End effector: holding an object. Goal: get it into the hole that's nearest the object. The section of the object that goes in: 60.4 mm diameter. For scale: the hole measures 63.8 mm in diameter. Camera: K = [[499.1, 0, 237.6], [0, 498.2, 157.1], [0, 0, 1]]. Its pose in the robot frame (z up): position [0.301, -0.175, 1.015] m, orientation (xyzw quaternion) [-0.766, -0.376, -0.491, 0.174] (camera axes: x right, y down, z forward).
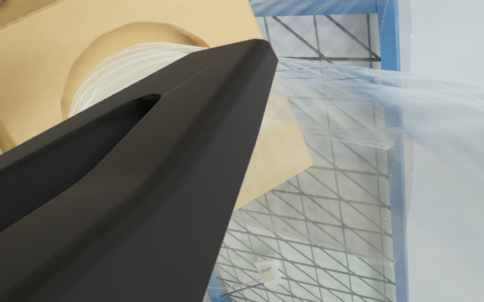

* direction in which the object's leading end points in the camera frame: [-0.40, -0.33, 0.86]
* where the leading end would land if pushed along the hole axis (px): (146, 118)
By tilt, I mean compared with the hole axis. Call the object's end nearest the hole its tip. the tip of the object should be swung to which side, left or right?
right
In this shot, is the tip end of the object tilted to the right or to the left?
It's tilted to the left.
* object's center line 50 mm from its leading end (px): (208, 183)
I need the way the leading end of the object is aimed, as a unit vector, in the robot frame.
[0.20, 0.59, -0.78]
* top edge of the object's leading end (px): (154, 41)
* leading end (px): (156, 128)
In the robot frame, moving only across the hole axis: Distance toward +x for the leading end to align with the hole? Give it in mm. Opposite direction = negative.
-1.7
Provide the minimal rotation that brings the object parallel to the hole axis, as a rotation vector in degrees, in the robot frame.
[2, -5, -3]
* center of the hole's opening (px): (152, 110)
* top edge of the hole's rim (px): (148, 20)
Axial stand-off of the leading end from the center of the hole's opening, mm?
Can't tell exactly when looking along the axis: roughly 12 to 31 mm. A side view would settle it.
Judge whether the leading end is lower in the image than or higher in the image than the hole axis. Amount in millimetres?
lower, 2.8 mm
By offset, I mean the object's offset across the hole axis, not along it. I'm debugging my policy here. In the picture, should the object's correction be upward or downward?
Upward
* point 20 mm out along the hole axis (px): (163, 120)
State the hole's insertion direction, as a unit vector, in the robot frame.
[0.30, 0.61, -0.74]
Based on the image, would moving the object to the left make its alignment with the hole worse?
Yes
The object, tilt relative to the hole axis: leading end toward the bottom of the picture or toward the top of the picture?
up
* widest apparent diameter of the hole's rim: 173 px
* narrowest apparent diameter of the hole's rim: 169 px
